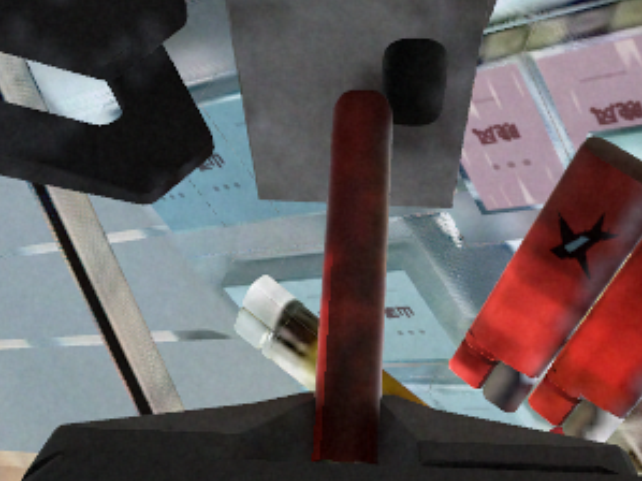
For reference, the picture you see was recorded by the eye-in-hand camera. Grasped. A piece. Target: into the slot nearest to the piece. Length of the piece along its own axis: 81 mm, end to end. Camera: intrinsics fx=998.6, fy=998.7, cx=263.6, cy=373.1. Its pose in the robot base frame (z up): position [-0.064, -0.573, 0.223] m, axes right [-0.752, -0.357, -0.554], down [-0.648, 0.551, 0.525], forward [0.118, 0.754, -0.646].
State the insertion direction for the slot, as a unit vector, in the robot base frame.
[0.57, -0.29, -0.77]
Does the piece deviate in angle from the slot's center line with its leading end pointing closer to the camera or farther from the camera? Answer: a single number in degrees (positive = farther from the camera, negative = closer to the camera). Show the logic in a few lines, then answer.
Leading end at (363, 125)
50 mm back along its center line: (348, 391)
If it were straight, that would be at (342, 390)
The difference has a component of 1.1 px farther from the camera
At about 2.12 px/mm, that's 1.1 / 2.12 = 0.5 mm
Its tail end leans asin(0.5 / 50) = 1° that way, so its leading end points closer to the camera
Answer: -1
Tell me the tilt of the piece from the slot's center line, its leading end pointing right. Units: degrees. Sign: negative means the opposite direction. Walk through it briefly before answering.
Leading end at (363, 125)
50 mm back along its center line: (348, 391)
If it were straight, that would be at (342, 390)
The difference has a component of 6.0 px right
At about 6.28 px/mm, that's 6.0 / 6.28 = 1.0 mm
Its tail end leans asin(1.0 / 50) = 1° that way, so its leading end points left
Answer: -1
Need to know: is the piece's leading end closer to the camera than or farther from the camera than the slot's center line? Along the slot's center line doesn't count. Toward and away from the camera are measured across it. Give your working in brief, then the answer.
Leading end at (363, 125), slot at (413, 84)
Gap along the axis ≈ 4.4 mm
Pushed straight in, it lands at (364, 104)
Its miss has a component of 21.2 px farther from the camera
Scale that way ≈ 3.52 px/mm
Offset = 21.2 / 3.52 = 6.0 mm
Answer: Farther
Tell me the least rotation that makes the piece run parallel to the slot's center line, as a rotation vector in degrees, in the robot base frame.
[0, 1, 0]
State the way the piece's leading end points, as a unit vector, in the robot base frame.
[0.59, -0.29, -0.75]
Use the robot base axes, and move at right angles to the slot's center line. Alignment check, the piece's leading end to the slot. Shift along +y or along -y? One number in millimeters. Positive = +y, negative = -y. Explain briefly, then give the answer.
Move right ≈ 8.3 mm, along [-0.80, -0.40, -0.45]
Move farther from the camera ≈ -6.0 mm, along [-0.18, 0.87, -0.46]
y: 8.3 × -0.4 + -6.0 × 0.87 = -8.5 mm
Answer: -8.5
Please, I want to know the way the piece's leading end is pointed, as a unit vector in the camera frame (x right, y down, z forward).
[0.08, -0.94, 0.34]
